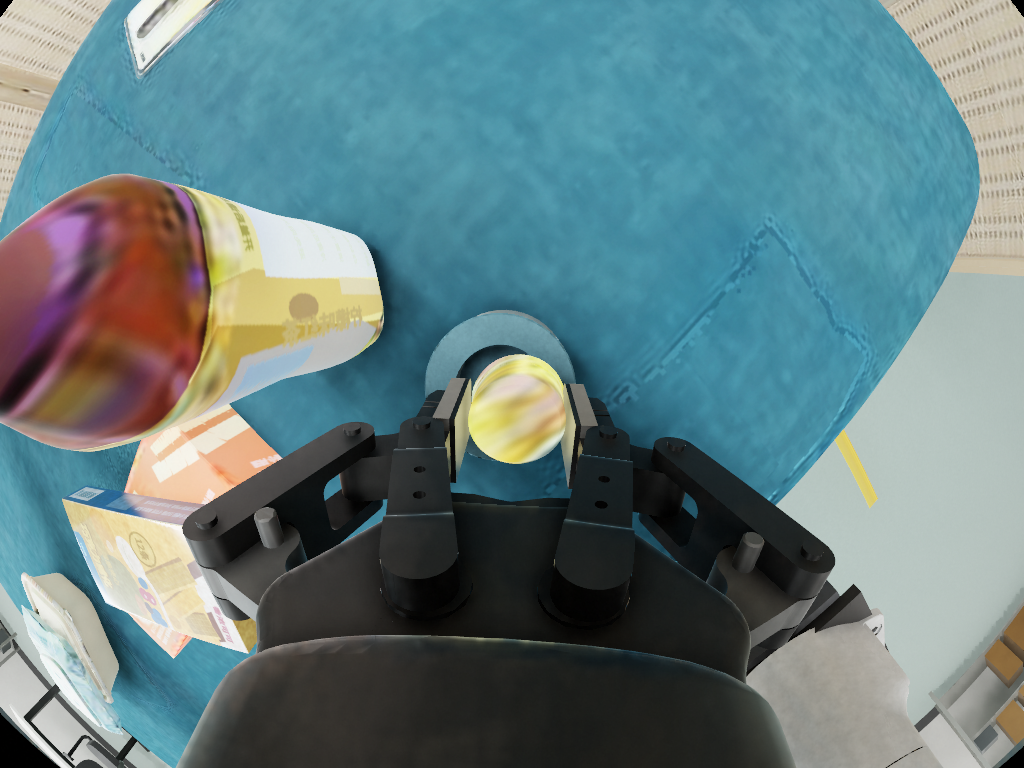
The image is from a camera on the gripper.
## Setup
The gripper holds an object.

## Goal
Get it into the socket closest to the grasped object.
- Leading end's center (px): (517, 397)
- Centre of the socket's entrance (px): (499, 390)
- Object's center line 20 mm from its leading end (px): (516, 420)
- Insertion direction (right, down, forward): [0.03, -0.21, 0.98]
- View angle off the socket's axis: 13°
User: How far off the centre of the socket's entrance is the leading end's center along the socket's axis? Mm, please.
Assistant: Hard to tell from nearly end-on: about 18 to 38 mm. A look from the side would settle it.
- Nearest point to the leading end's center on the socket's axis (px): (495, 402)
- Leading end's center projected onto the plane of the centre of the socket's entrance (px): (518, 385)
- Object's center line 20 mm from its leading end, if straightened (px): (516, 411)
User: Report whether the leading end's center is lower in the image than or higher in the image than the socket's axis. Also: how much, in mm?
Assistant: Higher, 2 mm
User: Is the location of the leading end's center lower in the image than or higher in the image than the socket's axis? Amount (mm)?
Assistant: Higher, 2 mm
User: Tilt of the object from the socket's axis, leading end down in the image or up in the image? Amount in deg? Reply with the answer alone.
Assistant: Up, 9°
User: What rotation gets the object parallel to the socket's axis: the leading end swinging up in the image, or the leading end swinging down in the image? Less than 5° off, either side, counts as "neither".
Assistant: Down
